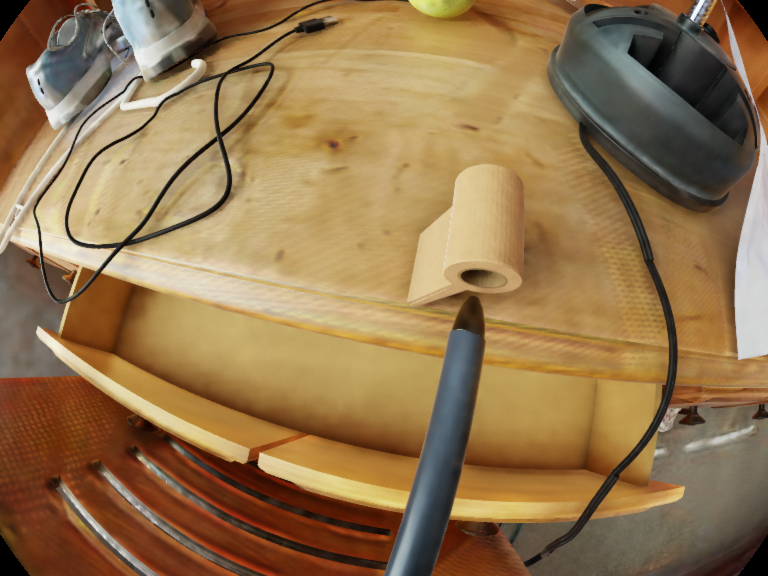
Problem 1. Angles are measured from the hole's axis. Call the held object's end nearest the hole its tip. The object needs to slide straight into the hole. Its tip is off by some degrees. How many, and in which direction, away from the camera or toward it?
13 degrees, away from the camera.
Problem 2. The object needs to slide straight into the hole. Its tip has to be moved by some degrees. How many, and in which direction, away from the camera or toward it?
13 degrees, toward the camera.
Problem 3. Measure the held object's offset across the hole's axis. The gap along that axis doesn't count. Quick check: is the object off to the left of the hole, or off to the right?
It's off to the left.
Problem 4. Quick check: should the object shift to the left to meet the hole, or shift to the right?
It should shift to the right.
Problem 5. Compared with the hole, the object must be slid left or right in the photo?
Right
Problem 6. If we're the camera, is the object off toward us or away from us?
away from us
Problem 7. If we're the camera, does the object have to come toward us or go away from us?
toward us
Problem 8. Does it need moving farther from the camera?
No.
